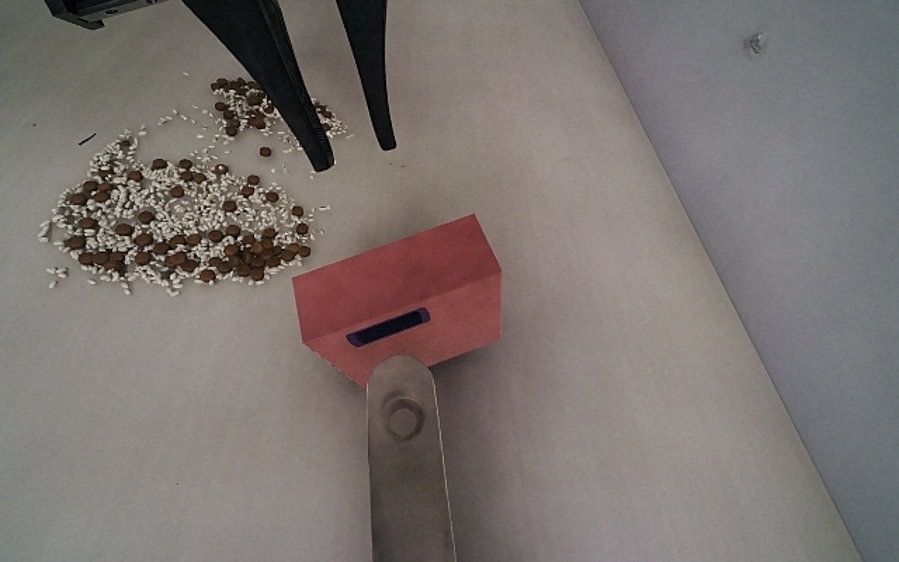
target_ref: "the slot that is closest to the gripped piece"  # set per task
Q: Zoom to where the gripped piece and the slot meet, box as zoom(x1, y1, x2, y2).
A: zoom(210, 212, 560, 562)
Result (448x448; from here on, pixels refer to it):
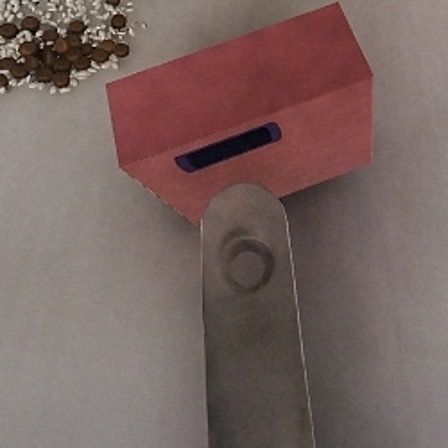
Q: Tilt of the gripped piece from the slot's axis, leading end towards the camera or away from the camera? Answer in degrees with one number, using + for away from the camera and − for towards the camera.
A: +1
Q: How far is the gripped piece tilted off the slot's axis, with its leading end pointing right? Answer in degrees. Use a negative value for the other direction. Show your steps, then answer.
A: Leading end at (241,186)
50 mm back along its center line: (256,379)
If it were straight, that would be at (294,369)
The difference has a component of 39.0 px left
At about 4.16 px/mm, that's 39.0 / 4.16 = 9.4 mm
Its back end leans asin(9.4 / 50) = 11° that way, so its leading end points right
Final answer: +11
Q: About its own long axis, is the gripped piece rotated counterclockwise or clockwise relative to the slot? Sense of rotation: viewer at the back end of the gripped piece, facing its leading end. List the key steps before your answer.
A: Across its leading end, its midline runs from (221,188) to (260,184)
Matched to the slot, that would run from (222,189) to (260,182)
So it's rolled about 11° clockwise
Final answer: clockwise
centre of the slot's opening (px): (230,148)
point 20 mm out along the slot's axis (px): (247,208)
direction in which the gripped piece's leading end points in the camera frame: [-0.14, -0.84, 0.52]
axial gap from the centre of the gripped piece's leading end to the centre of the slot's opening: 12.9 mm
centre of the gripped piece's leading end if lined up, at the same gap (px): (241,186)
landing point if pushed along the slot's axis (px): (230,148)
